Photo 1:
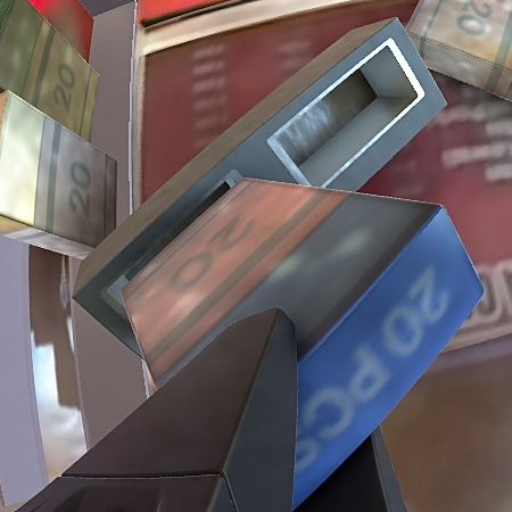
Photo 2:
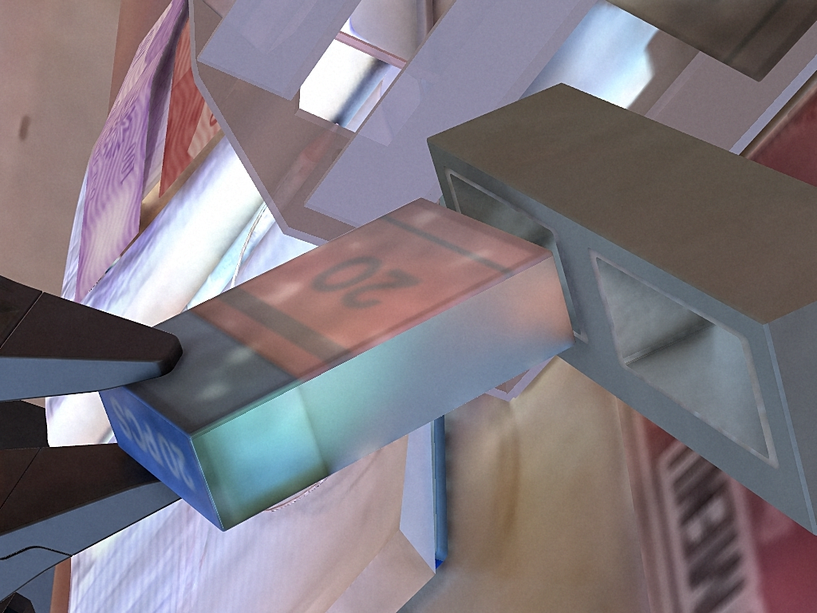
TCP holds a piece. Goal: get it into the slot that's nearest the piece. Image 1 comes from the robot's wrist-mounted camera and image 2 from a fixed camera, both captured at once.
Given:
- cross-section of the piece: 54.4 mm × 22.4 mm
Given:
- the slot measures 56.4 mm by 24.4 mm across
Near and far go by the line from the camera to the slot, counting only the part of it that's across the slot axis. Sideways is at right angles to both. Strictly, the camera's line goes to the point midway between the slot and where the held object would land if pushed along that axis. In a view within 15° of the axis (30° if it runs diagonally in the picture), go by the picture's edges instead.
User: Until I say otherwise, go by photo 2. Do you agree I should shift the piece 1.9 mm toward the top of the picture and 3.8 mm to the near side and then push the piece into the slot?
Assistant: No. That move goes the wrong way. Swing the piece's tail end 3 degrees toward the top of the picture and 8 degrees to the far side, pivoting on its leading end. Roll it 2 degrees counterclockwise, as seen from its tail end. Shift the piece 1.9 mm toward the top of the picture and 3.8 mm to the far side. Then push it straight in.
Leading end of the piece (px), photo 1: (203, 257)
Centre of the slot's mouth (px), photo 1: (190, 259)
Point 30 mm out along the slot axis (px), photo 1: (207, 295)
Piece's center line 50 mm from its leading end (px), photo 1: (268, 306)
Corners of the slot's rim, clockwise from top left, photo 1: (105, 290), (230, 176), (274, 228), (156, 336)
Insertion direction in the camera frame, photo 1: [-0.38, -0.19, 0.91]
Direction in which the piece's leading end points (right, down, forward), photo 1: [-0.48, -0.09, 0.87]
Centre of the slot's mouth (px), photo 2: (512, 250)
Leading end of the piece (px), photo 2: (495, 267)
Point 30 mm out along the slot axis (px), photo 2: (390, 303)
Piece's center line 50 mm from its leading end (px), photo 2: (299, 367)
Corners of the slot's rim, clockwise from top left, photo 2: (449, 172), (552, 231), (581, 336), (477, 267)
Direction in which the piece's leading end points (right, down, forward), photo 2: [0.83, -0.42, 0.36]
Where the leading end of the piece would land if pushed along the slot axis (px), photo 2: (520, 256)
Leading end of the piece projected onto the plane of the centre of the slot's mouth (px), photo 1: (200, 251)
